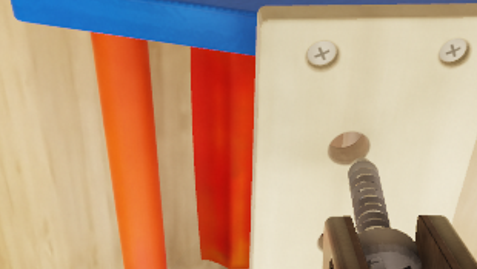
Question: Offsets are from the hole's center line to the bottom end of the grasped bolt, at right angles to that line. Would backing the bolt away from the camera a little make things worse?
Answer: Yes
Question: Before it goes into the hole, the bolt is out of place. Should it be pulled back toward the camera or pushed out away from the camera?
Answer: Pulled back
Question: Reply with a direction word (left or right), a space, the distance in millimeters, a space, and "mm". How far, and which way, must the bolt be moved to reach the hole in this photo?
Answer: left 2 mm
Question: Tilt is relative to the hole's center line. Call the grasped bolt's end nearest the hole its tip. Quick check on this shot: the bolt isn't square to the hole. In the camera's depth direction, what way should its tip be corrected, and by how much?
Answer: Toward the camera, 8.8°
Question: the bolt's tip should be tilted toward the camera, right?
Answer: yes
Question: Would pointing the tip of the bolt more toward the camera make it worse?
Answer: No
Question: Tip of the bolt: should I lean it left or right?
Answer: Left.
